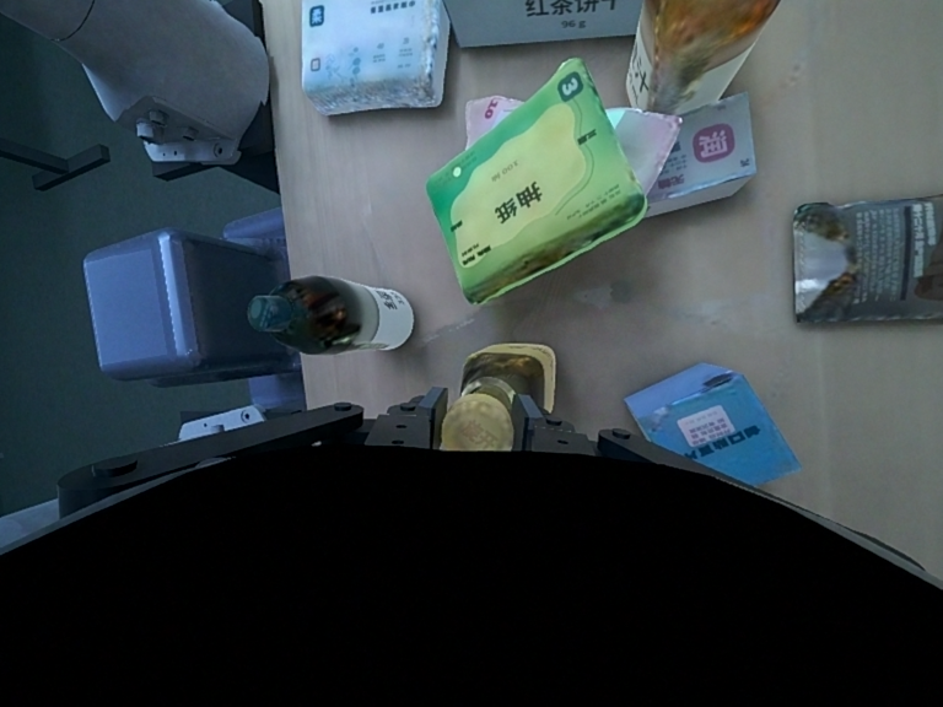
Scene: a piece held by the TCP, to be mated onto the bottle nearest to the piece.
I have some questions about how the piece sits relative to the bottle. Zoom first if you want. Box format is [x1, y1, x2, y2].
[430, 320, 580, 470]
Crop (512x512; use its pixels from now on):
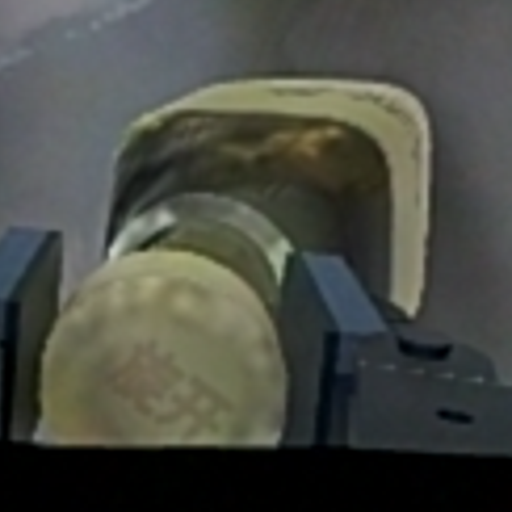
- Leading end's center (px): [163, 356]
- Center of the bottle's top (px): [182, 315]
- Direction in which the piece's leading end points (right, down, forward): [0.06, -0.12, 0.99]
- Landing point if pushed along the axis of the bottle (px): [219, 300]
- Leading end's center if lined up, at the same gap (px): [119, 374]

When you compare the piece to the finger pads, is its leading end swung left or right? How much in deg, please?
Right, 1 degree

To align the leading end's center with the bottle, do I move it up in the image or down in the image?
Down

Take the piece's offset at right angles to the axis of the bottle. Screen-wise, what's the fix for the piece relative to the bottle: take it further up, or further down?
Take it further down on the screen.

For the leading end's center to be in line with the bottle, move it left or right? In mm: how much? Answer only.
Left, 6 mm

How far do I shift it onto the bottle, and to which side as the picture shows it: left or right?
6 mm to the left

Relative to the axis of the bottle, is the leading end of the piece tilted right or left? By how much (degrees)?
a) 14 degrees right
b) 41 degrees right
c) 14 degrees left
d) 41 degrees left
c

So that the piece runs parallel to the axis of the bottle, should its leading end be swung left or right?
Right
